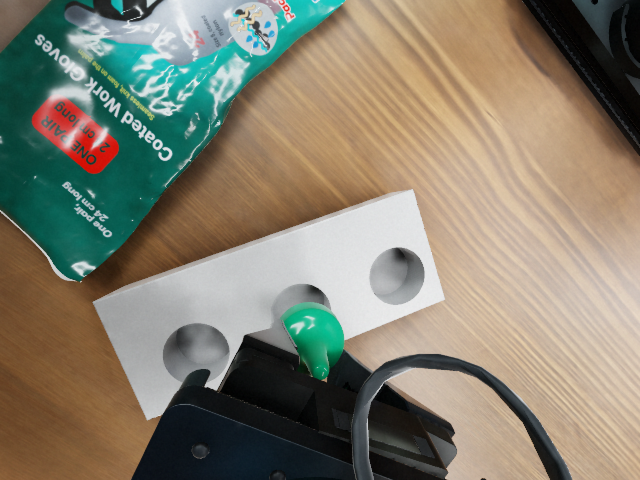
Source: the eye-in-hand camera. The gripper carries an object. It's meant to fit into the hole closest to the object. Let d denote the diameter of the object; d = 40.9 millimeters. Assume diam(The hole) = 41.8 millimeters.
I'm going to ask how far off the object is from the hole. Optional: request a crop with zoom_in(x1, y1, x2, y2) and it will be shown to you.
zoom_in(230, 240, 380, 390)
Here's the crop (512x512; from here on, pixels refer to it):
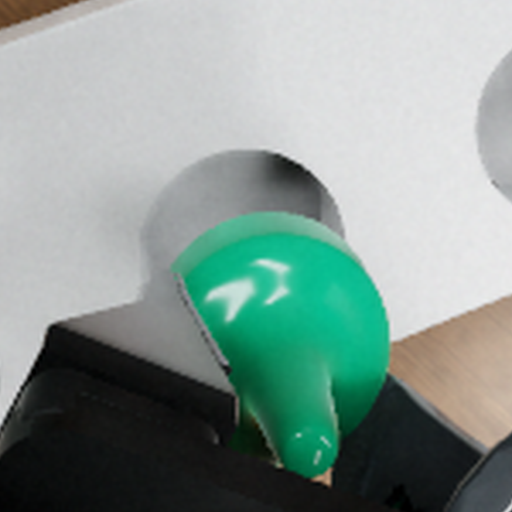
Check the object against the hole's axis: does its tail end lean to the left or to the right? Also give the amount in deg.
1 degree right
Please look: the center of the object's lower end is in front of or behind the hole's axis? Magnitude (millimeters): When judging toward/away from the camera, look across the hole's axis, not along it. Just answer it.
6.1 mm behind
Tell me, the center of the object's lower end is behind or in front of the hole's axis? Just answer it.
Behind
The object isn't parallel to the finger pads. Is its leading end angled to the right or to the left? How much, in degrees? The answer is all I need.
2 degrees left
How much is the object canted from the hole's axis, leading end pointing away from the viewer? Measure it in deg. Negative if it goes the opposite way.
1
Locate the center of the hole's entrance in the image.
[243, 251]
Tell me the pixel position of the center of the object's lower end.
[265, 323]
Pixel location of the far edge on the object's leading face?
[296, 427]
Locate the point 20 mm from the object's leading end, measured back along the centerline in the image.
[281, 369]
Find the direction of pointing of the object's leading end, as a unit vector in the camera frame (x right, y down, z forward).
[-0.16, -0.06, 0.98]
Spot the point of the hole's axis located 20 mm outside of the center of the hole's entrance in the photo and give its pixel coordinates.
[254, 287]
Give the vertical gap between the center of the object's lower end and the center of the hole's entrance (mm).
22.6
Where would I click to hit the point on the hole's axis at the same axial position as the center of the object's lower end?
[255, 292]
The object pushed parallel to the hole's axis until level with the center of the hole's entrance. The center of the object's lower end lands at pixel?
[252, 279]
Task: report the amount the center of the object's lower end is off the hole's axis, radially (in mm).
6.1
